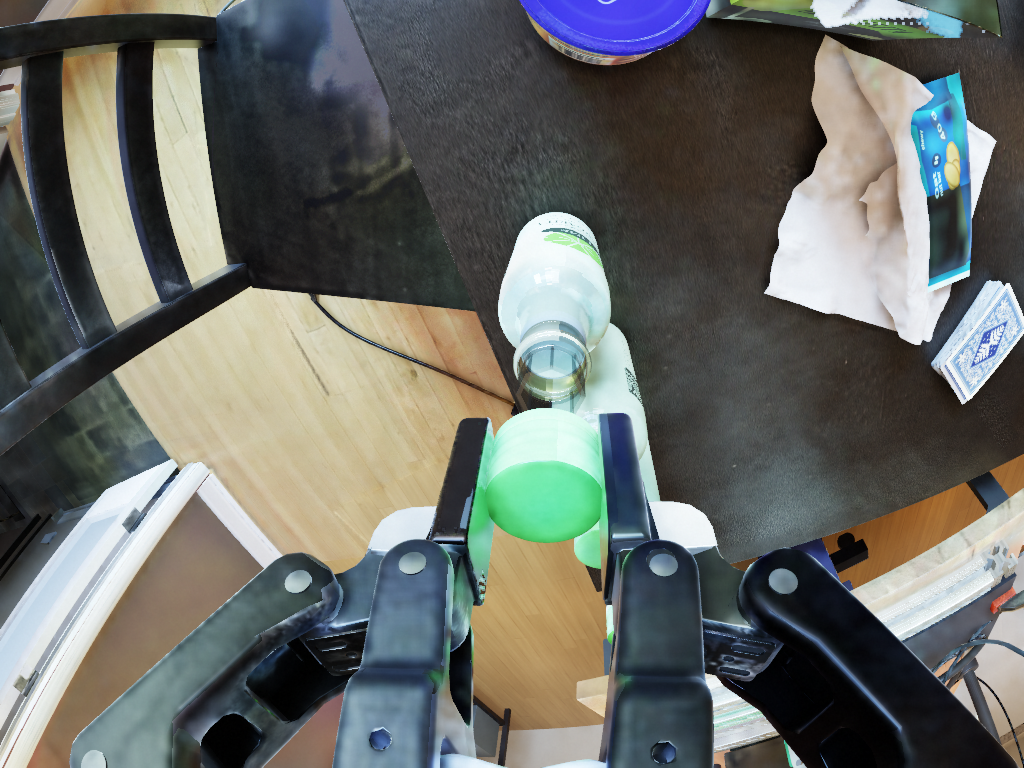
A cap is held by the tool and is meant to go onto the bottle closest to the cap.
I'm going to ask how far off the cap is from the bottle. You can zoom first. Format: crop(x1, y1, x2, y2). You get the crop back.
crop(470, 300, 710, 540)
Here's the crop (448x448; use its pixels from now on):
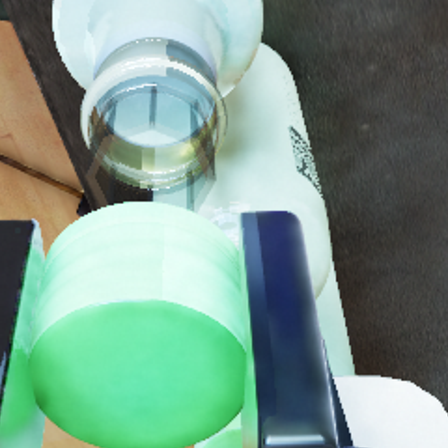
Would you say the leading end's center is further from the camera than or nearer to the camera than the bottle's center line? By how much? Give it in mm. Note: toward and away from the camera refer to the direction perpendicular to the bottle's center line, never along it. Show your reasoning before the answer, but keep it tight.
Leading end at (144, 283), bottle at (151, 178)
Gap along the axis ≈ 31.9 mm
Pushed straight on, it lands at (150, 152)
Its miss has a component of 25.8 px nearer to the camera
Scale that way ≈ 5.41 px/mm
Offset = 25.8 / 5.41 = 4.8 mm
=> nearer, 4.8 mm
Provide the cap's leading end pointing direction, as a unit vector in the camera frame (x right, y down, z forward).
[0.09, -0.53, 0.84]
